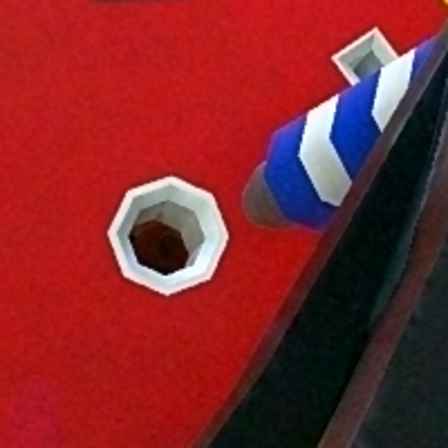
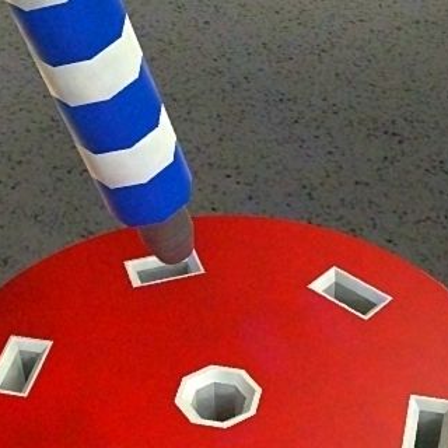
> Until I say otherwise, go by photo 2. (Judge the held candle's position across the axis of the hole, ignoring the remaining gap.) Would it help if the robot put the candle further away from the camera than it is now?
No
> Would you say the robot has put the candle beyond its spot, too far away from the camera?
Yes
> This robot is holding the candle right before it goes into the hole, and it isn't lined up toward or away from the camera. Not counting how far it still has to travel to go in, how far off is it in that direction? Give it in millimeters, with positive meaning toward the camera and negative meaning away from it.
-2.5 mm
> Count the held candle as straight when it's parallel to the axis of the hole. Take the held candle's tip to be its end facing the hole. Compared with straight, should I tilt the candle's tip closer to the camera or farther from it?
Closer to the camera.
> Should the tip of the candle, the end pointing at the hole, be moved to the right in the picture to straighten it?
No
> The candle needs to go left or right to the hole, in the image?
Right
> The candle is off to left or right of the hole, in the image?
Left
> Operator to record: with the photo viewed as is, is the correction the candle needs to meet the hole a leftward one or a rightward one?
Rightward
